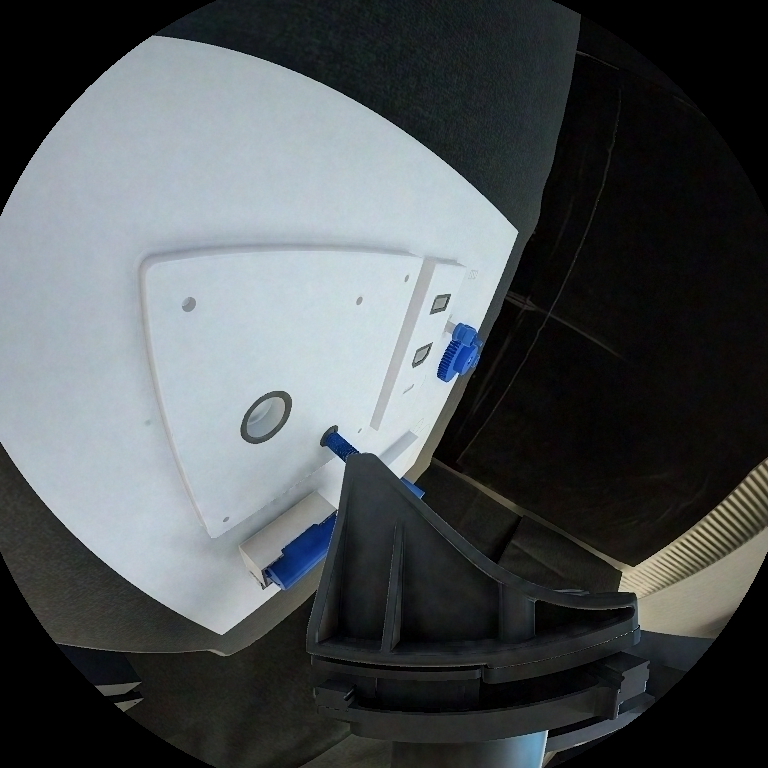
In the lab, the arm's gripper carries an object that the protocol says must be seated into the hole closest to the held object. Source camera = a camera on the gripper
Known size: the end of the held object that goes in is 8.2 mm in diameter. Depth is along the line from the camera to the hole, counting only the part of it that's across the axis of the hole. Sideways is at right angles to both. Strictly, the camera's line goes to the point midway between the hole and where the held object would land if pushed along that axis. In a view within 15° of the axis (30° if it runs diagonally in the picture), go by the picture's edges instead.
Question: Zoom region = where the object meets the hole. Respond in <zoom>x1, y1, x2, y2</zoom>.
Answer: <zoom>290, 380, 390, 480</zoom>
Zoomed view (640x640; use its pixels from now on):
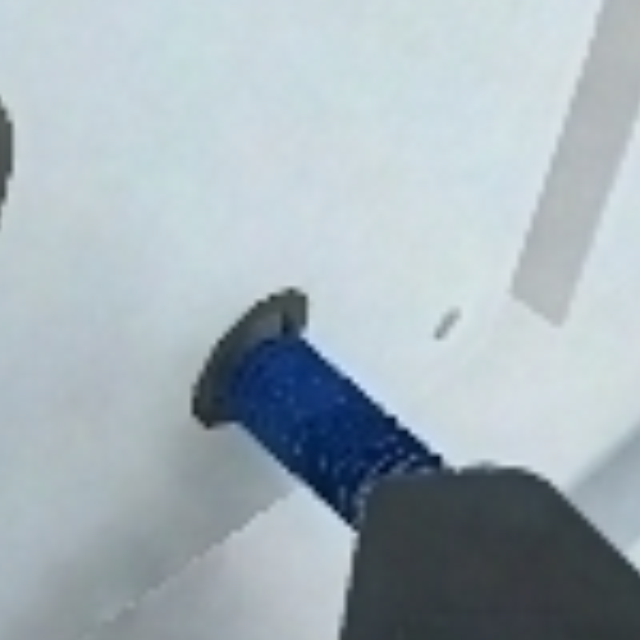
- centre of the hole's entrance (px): [251, 359]
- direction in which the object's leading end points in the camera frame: [-0.71, -0.45, 0.54]
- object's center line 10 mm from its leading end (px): [348, 451]
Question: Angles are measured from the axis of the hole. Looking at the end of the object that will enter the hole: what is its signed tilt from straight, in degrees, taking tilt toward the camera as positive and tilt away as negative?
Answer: -11°
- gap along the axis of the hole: 2 mm
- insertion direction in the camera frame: [-0.78, -0.50, 0.37]
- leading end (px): [264, 375]
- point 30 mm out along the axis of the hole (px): [556, 598]
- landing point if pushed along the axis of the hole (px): [248, 362]
